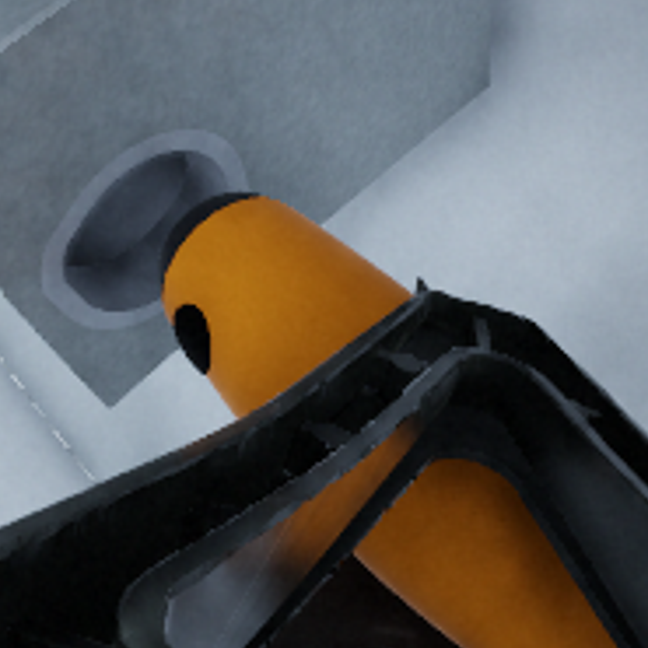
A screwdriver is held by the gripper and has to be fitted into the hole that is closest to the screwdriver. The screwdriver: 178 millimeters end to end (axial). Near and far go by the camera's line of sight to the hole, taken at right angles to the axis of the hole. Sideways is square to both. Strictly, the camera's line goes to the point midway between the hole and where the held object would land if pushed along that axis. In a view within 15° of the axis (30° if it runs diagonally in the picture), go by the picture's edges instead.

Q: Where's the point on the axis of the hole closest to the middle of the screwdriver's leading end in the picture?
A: (200, 280)
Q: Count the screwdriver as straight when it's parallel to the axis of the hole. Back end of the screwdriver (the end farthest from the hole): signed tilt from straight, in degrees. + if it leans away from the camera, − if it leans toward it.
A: -7°
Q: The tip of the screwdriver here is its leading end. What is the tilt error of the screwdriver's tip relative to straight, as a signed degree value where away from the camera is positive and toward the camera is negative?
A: +7°
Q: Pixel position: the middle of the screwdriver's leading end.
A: (211, 245)
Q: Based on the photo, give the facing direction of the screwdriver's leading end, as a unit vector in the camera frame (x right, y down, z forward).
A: [-0.64, -0.57, 0.51]
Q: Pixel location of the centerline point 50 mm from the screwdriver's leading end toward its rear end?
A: (463, 496)
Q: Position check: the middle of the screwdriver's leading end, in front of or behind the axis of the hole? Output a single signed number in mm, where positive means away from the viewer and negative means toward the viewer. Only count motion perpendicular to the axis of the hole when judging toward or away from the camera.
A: -4
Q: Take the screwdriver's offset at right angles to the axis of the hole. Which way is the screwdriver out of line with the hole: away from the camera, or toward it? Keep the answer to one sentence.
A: It is out of line toward the camera.
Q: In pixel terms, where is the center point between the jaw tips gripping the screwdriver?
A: (428, 436)
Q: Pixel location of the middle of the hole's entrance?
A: (153, 234)
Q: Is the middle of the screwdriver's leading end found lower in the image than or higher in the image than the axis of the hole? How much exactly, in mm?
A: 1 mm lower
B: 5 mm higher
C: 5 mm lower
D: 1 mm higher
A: B
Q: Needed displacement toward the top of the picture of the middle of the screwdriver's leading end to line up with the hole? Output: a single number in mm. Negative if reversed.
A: -5
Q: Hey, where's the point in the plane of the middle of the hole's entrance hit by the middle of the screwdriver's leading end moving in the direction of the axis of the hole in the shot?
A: (163, 201)
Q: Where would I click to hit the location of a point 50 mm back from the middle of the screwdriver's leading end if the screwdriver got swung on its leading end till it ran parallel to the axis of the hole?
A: (485, 492)
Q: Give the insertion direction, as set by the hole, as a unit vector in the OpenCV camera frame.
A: [-0.70, -0.59, 0.40]
